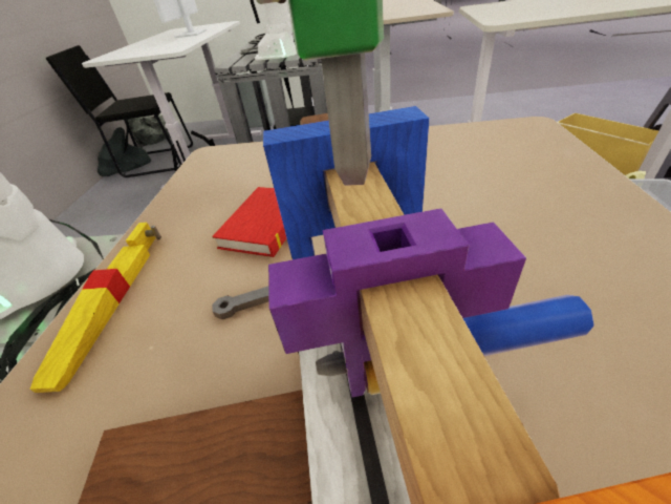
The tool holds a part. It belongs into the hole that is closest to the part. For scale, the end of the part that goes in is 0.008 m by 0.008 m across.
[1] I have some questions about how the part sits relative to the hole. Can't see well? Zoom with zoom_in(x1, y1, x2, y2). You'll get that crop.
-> zoom_in(240, 90, 530, 380)
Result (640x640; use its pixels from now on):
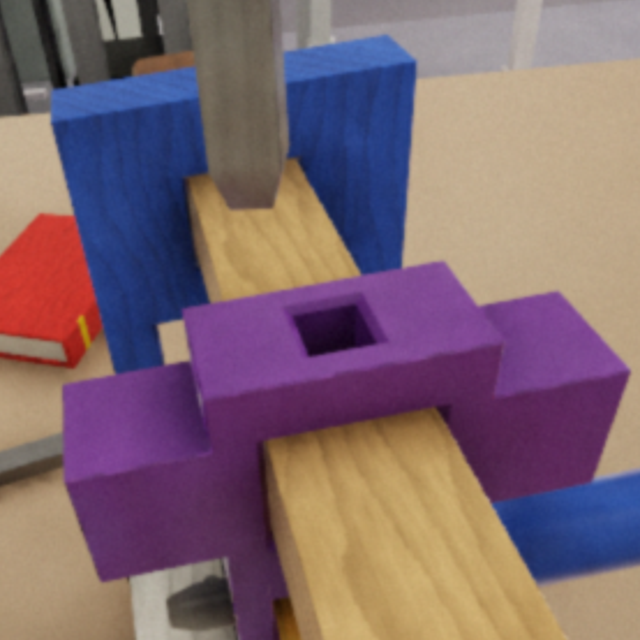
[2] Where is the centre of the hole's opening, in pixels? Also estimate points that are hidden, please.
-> [333, 323]
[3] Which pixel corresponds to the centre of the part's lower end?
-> [254, 202]
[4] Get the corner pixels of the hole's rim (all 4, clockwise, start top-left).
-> [287, 308], [358, 295], [382, 339], [306, 354]
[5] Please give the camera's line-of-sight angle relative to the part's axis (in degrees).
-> 68
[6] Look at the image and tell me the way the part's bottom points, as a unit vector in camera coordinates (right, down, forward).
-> [0.12, 0.83, 0.55]
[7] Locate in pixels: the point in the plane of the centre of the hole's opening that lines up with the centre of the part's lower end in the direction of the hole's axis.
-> [262, 313]
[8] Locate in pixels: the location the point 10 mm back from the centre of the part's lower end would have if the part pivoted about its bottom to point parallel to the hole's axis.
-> [247, 117]
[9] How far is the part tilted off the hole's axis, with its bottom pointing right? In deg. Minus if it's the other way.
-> 1
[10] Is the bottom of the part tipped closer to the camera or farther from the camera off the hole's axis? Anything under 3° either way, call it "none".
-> Closer
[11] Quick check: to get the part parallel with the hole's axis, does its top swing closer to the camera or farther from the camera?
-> Closer
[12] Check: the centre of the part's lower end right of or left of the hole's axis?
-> Left
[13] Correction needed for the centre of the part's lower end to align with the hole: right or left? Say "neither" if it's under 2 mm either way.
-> Right
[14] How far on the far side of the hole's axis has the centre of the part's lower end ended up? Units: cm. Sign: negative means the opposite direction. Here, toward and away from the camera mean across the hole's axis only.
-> 0.27
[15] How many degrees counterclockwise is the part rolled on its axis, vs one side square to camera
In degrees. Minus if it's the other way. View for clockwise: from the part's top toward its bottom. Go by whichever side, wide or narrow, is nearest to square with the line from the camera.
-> -10
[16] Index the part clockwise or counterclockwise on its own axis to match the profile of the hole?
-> Counterclockwise
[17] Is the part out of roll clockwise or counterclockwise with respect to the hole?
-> Clockwise
